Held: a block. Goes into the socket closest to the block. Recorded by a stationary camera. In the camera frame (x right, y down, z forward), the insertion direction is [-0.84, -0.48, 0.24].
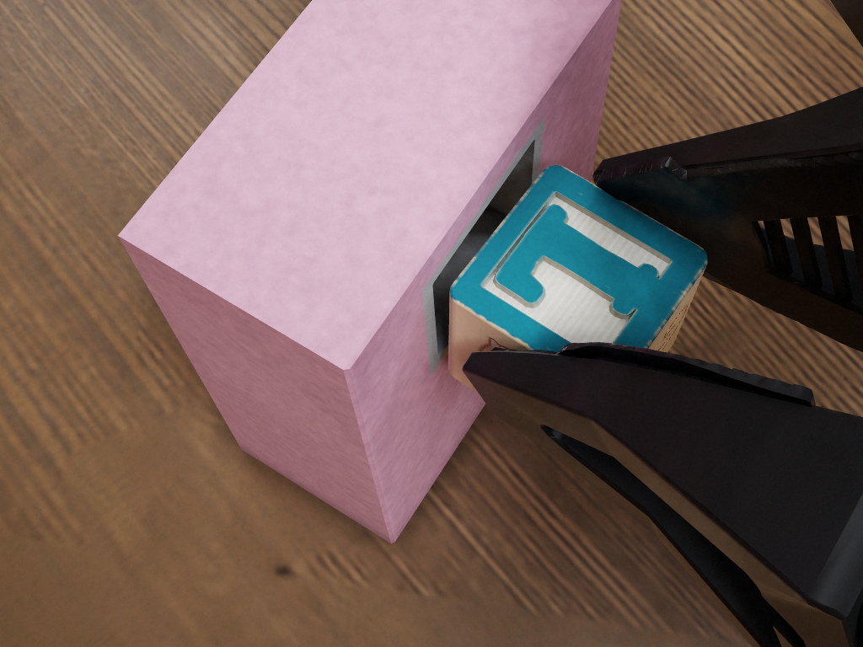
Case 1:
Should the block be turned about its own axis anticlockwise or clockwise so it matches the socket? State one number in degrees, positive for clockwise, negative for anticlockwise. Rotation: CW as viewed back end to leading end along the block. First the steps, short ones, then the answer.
Across its leading end, its midline runs from [443, 333] to [543, 206]
Matched to the socket, that would run from [443, 335] to [543, 205]
So it's rolled about 2° clockwise
Answer: -2
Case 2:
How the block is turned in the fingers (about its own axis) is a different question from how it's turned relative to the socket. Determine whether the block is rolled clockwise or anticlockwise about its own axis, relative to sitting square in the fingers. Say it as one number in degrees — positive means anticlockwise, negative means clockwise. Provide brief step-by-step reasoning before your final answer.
Across its leading end, its midline runs from [443, 333] to [543, 206]
Square in the fingers, that would run from [443, 335] to [543, 205]
So it's rolled about 2° clockwise
Answer: -2
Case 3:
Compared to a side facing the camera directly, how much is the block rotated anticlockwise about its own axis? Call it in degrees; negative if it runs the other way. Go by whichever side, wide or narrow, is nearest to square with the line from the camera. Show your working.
Across its leading end, its midline runs from [443, 333] to [543, 206]
Square to the camera, that would run from [448, 343] to [541, 193]
So it's rolled about 25° clockwise
Answer: -25
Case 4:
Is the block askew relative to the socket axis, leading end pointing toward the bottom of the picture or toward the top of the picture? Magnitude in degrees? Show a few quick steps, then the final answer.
Leading end at [494, 268]
20 mm back along its center line: [595, 331]
If it were straight, that would be at [598, 325]
The difference has a component of 6.3 px toward the bottom of the picture
At about 6.09 px/mm, that's 6.3 / 6.09 = 1.0 mm
Its back end leans asin(1.0 / 20) = 3° that way, so its leading end points toward the top of the picture
Answer: 3 deg up
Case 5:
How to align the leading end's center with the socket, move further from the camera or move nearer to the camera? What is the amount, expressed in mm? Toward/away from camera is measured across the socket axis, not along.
3.0 mm further
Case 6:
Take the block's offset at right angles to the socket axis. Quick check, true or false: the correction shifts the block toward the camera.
False
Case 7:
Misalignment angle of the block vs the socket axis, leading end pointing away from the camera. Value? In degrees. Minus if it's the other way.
1
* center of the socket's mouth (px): [484, 253]
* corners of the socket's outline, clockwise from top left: [535, 138], [527, 227], [438, 358], [432, 284]
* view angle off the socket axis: 76 deg
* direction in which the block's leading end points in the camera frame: [-0.81, -0.52, 0.26]
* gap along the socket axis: 3.6 mm
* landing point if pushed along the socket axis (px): [476, 258]
